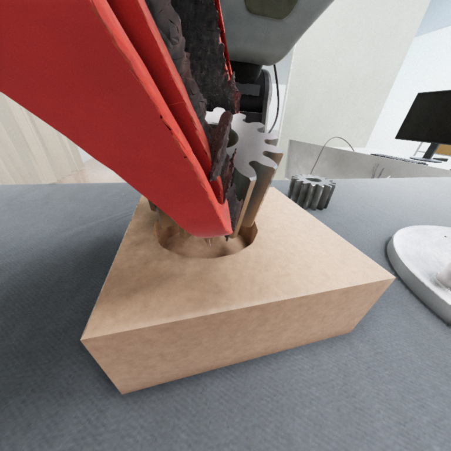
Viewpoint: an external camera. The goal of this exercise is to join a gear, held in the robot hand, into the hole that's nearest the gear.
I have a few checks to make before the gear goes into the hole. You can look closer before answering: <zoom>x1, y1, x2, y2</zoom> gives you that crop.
<zoom>90, 120, 310, 340</zoom>
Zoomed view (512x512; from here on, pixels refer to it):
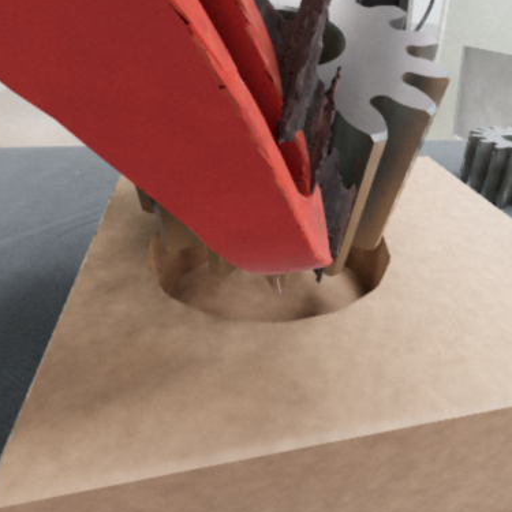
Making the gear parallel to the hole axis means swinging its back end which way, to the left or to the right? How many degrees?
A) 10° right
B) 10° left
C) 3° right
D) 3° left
D
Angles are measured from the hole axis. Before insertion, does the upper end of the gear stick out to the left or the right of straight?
right
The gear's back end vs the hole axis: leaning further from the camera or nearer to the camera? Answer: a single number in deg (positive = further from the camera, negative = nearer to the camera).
-21
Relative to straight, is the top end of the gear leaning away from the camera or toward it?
It leans 21 degrees toward the camera.
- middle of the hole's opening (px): (272, 241)
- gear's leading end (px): (272, 182)
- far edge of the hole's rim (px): (272, 192)
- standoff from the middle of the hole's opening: 12.2 mm
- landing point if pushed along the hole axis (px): (272, 242)
